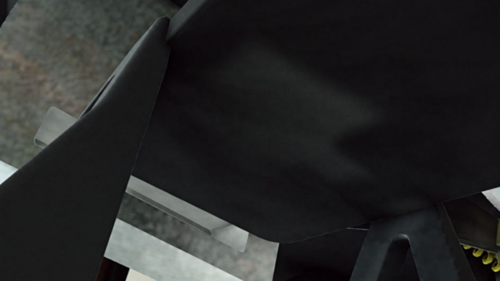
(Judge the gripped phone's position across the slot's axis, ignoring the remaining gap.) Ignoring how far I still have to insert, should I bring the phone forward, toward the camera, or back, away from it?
I should bring it forward.
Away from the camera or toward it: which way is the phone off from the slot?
away
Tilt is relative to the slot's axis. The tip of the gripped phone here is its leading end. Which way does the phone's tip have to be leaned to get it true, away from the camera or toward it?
Toward
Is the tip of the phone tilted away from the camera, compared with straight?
Yes
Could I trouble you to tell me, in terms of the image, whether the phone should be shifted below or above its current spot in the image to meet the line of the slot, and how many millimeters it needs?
Above, 5 mm
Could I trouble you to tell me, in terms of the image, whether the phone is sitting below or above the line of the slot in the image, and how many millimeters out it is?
Below, 5 mm
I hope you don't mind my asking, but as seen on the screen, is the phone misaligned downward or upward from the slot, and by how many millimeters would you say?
Downward, 5 mm
